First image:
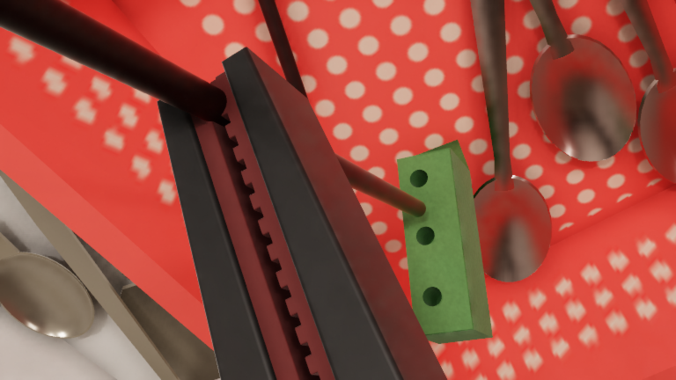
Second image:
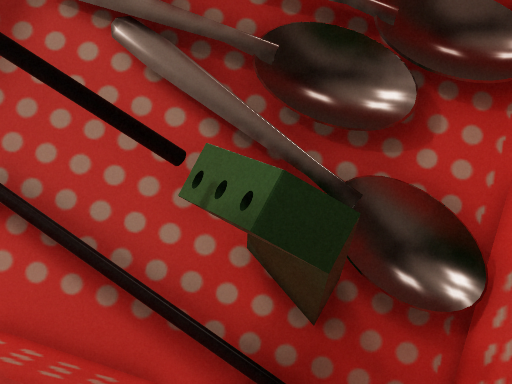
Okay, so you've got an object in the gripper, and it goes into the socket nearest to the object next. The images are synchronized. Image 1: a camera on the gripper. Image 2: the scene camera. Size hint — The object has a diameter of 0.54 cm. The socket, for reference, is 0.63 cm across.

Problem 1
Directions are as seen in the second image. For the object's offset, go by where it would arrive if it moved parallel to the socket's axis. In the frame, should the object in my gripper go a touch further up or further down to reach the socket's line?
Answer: down
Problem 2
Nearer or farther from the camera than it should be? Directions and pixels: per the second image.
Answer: farther
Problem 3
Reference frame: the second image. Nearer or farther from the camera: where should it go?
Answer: nearer
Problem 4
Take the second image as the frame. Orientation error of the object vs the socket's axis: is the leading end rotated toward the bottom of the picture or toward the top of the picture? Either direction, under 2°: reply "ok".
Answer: down
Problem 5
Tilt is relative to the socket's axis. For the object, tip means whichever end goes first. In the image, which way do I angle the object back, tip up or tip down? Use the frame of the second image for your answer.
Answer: Tip up
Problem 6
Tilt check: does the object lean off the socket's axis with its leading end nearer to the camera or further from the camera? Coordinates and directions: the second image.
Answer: further
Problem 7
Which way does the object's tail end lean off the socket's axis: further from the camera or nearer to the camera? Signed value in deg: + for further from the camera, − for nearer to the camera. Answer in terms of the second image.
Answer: -8
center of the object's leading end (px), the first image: (417, 208)
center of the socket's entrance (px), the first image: (425, 235)
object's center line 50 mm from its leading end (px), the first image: (368, 184)
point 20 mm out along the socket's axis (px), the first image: (405, 221)
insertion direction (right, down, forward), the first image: [0.41, 0.27, 0.87]
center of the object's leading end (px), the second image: (180, 158)
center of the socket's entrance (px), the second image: (220, 189)
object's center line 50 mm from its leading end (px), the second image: (43, 71)
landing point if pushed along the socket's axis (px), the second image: (218, 179)
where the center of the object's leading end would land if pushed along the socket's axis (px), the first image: (430, 219)
